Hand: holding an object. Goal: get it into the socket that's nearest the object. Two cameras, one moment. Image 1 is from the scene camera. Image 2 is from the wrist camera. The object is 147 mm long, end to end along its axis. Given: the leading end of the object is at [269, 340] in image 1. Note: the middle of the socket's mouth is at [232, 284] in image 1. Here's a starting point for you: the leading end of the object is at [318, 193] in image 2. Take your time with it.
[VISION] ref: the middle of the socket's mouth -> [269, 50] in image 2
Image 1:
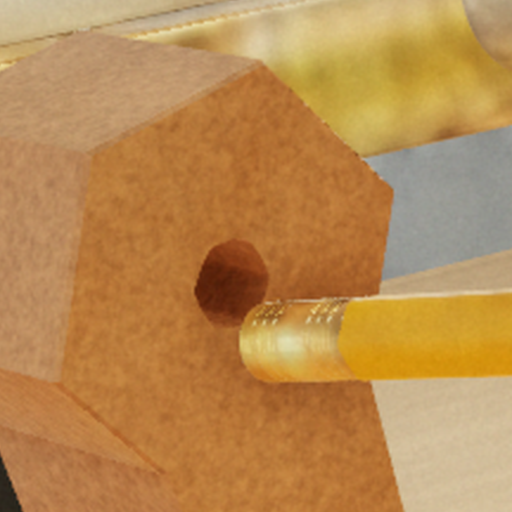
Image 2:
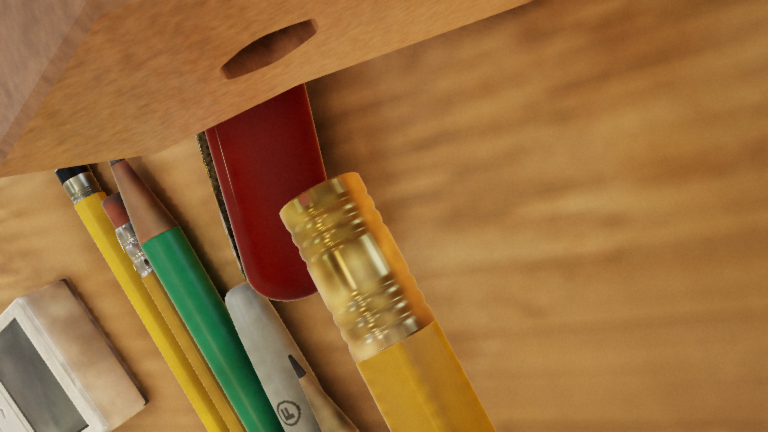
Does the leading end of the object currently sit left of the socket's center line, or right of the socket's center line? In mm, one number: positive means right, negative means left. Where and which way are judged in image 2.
-2.1
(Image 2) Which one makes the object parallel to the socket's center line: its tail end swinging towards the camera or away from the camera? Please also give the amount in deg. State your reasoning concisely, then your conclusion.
If it were straight, the object would be seen about 89° from end-on
It's seen about 78° from end-on
Its tail end leans 89 - 78 = 11° towards the camera, so its leading end points away from the camera
Answer: 11° away
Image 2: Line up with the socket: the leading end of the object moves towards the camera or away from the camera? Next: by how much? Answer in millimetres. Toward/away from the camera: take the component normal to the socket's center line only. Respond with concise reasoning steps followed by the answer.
Image 2: leading end at [318, 193], socket at [269, 50]
Image 1: leading end at [269, 340], socket at [232, 284]
Let g be the gap along the axis, d the offset away from image 2's camera, and s the offset to the right in image 2
s ≈ -2.1 mm
In image 2 it looks 11.7 mm out along the axis: 0.97 g + 0.23 d = 11.7
In image 1 it looks 4.2 mm across the axis (down is positive): 0.98 d + 0.19 s = 4.2
Solving: g = 10.9 mm, d = 4.7 mm
Answer: 4.7 mm towards
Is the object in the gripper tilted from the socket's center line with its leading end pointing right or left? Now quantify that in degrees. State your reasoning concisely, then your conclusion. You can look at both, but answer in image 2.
Leading end at [318, 193]
10 mm back along its center line: [375, 302]
If it were straight, that would be at [377, 299]
The difference has a component of 2.1 px left
At about 12.33 px/mm, that's 2.1 / 12.33 = 0.2 mm
Its tail end leans asin(0.2 / 10) = 1° that way, so its leading end points right
Answer: 1° right
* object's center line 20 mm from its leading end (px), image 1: [422, 334]
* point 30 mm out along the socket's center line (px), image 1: [440, 333]
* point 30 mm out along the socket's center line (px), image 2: [461, 399]
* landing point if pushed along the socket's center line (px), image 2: [252, 75]
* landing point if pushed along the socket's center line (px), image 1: [197, 322]
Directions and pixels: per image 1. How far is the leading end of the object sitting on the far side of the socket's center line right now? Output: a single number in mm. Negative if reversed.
-2.9
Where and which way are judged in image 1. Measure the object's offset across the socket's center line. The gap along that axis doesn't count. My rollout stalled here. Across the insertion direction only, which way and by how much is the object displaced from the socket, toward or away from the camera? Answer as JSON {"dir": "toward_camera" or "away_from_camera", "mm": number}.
{"dir": "toward_camera", "mm": 2.9}
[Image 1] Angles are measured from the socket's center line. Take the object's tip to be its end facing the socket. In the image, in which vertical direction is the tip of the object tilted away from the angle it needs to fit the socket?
Down
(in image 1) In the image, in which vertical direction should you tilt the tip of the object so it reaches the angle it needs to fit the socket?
Up
